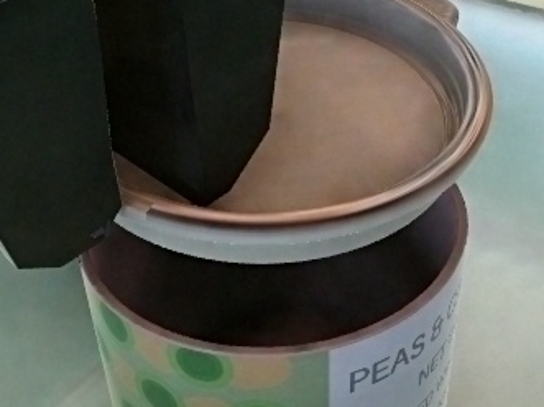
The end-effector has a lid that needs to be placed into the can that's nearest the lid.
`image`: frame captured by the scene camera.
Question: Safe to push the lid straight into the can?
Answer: Not yet. Swing the lid's back end 6° farther from the camera, pivoting on its leading end. Then guide it straight in.
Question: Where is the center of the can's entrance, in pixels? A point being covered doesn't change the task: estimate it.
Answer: [275, 205]
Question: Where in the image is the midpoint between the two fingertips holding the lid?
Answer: [113, 184]
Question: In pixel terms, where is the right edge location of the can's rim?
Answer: [454, 196]
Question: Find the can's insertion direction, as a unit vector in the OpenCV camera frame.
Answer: [0.00, 0.83, 0.55]
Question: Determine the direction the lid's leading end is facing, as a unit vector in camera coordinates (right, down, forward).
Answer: [-0.04, 0.78, 0.63]
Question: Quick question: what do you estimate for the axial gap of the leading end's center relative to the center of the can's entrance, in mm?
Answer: 17
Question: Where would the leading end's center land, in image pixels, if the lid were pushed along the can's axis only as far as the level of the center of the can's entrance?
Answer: [272, 207]
